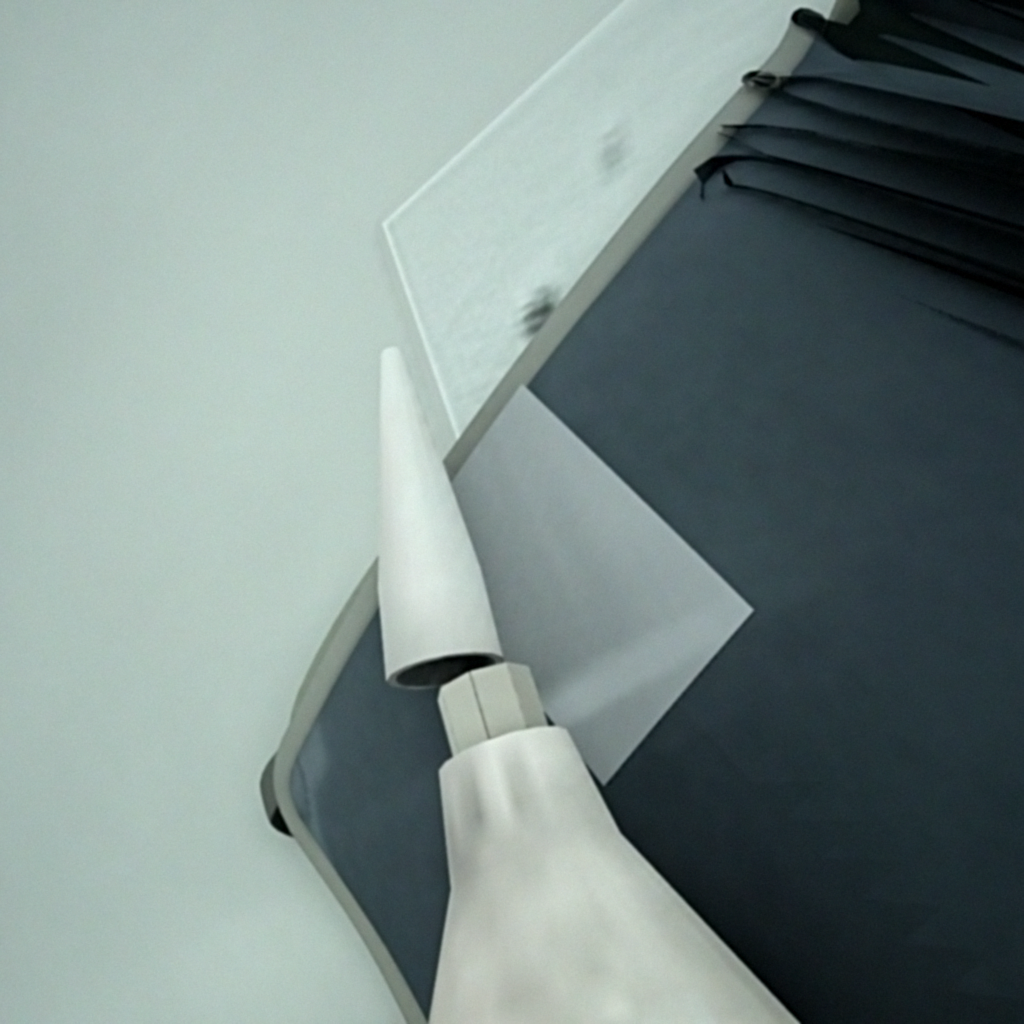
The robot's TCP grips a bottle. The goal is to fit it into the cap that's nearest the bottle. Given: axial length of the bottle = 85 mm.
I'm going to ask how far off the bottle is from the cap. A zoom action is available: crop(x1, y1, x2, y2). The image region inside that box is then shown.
crop(200, 480, 740, 1020)
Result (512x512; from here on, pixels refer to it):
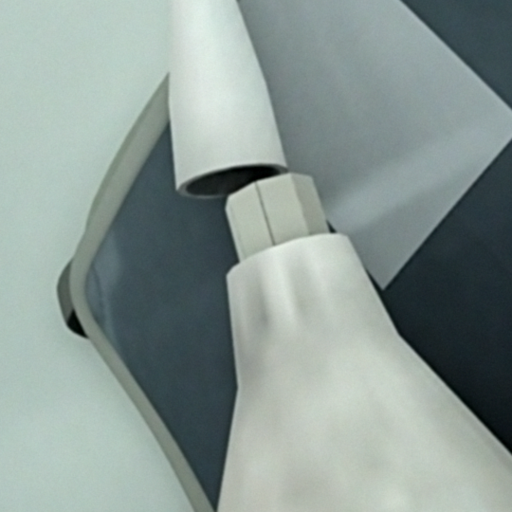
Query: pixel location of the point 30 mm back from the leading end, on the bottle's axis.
(342, 440)
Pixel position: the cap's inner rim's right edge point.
(280, 172)
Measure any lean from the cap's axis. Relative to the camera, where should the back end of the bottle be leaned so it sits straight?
Away from the camera
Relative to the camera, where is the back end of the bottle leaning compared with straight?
Toward the camera
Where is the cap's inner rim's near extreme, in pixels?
(230, 169)
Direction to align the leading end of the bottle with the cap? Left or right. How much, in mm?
Left, 4 mm
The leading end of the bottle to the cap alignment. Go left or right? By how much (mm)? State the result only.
Left, 4 mm
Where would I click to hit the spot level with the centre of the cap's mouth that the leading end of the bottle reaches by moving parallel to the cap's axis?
(262, 159)
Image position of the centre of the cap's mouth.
(233, 181)
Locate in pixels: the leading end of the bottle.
(268, 192)
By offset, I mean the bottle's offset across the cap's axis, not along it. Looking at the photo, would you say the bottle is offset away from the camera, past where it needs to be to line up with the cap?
No
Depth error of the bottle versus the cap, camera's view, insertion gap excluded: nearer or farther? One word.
nearer
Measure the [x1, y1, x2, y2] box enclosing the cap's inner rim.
[185, 166, 280, 195]
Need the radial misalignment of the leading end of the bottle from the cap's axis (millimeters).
9 mm
